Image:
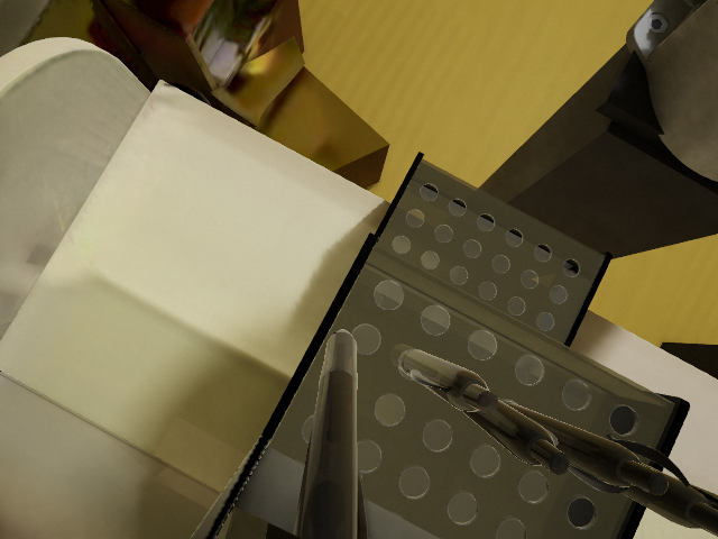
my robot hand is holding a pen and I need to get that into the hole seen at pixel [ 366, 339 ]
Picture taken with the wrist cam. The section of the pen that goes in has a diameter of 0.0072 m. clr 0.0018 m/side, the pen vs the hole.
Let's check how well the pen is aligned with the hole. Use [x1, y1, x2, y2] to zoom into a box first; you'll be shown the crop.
[290, 260, 420, 390]
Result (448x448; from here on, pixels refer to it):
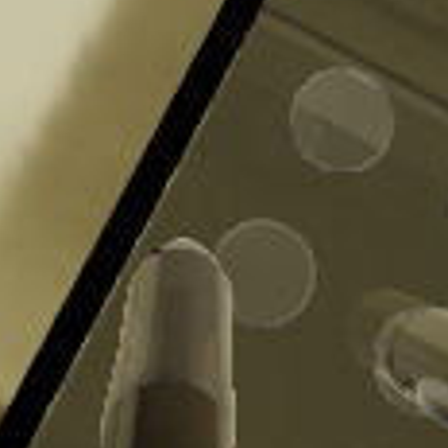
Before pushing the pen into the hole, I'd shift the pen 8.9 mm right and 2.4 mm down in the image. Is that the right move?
Not yet. Swing the pen's rear end 15° up in the image, pivoting on its leading end. Then make that move, and slide it straight in.
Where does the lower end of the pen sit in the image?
[183, 251]
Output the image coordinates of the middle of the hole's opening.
[263, 273]
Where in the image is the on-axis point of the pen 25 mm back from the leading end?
[177, 325]
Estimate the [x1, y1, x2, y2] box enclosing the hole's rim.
[215, 224, 312, 323]
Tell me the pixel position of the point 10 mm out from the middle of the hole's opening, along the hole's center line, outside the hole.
[268, 275]
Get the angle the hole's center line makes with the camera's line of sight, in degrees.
3
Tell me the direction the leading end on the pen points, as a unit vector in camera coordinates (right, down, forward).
[0.00, -0.17, 0.99]
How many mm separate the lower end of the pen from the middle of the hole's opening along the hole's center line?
Hard to tell when looking along the axis: probably 0 to 17 mm. A side view would settle it.
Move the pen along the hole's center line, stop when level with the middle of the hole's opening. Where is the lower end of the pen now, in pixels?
[183, 251]
